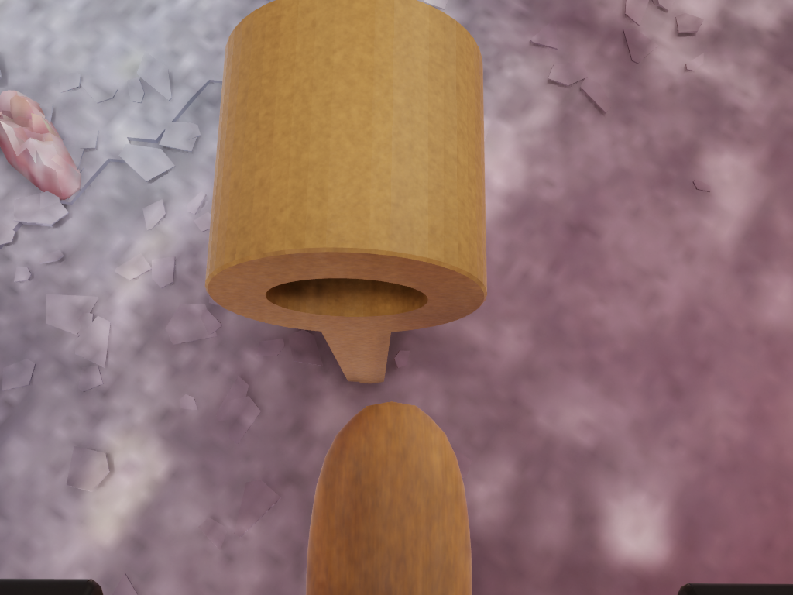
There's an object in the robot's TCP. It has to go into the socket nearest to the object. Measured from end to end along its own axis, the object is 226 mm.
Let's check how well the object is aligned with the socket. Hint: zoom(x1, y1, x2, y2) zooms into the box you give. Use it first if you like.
zoom(150, 155, 590, 595)
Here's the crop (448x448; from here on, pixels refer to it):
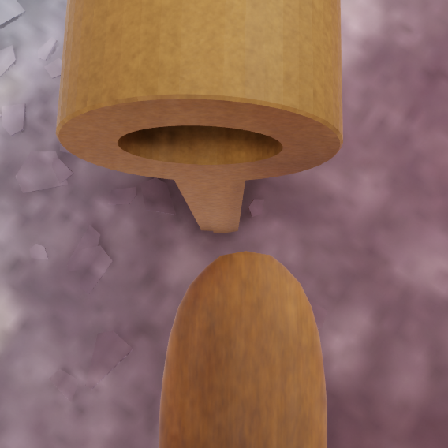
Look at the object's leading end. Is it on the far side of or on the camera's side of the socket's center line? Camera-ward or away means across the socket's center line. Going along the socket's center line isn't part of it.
Camera's side
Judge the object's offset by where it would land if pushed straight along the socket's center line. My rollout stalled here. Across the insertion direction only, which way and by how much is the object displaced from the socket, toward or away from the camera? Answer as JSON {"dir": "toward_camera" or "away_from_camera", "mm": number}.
{"dir": "toward_camera", "mm": 4.1}
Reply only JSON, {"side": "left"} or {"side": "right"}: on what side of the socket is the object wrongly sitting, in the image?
{"side": "right"}
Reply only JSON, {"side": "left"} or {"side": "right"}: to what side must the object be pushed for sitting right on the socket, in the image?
{"side": "left"}
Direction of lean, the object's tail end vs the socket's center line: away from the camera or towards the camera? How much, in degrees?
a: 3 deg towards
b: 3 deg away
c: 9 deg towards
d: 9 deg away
d
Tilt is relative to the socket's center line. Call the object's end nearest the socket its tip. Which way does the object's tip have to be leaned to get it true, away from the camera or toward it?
Away
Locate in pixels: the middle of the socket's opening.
(200, 146)
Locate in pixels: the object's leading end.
(246, 250)
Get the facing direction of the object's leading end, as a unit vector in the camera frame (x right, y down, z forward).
[0.01, -0.99, 0.14]
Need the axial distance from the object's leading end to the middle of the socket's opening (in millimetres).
20.5
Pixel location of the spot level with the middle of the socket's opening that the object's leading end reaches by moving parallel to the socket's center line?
(248, 141)
